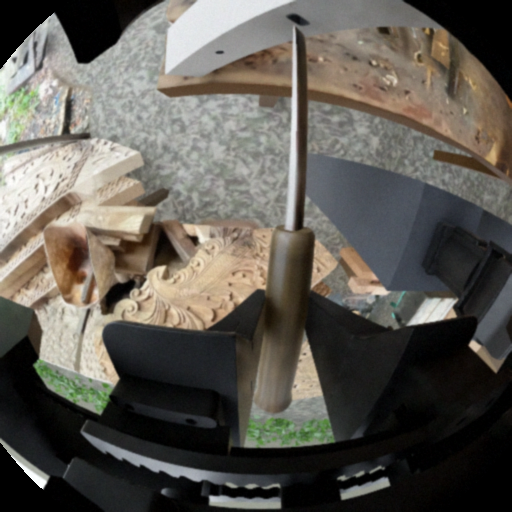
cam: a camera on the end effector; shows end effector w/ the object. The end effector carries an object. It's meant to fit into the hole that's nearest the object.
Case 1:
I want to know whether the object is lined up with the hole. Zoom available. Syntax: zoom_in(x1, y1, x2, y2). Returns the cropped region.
zoom_in(240, 0, 350, 110)
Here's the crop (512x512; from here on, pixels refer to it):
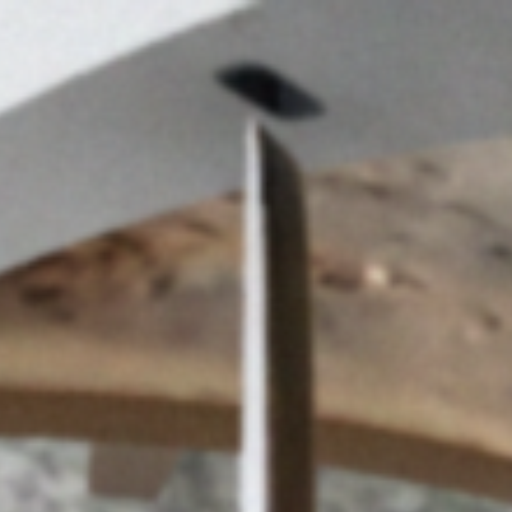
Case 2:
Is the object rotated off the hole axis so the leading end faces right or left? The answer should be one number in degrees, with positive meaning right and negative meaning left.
0
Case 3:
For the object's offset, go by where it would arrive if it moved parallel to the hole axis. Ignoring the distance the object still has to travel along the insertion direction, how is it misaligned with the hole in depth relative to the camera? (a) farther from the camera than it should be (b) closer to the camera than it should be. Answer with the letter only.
b
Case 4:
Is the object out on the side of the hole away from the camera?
No
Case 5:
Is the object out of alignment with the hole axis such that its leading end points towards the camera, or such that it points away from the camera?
Away
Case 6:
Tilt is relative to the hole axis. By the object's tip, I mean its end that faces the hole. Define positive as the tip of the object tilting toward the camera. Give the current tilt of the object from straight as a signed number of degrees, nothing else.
-9
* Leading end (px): [276, 142]
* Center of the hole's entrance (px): [270, 92]
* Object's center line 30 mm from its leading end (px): [279, 393]
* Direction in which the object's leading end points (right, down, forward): [0.03, -0.94, -0.35]
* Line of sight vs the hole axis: 57 degrees
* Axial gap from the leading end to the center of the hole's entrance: 7.5 mm
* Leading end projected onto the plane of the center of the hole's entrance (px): [273, 85]
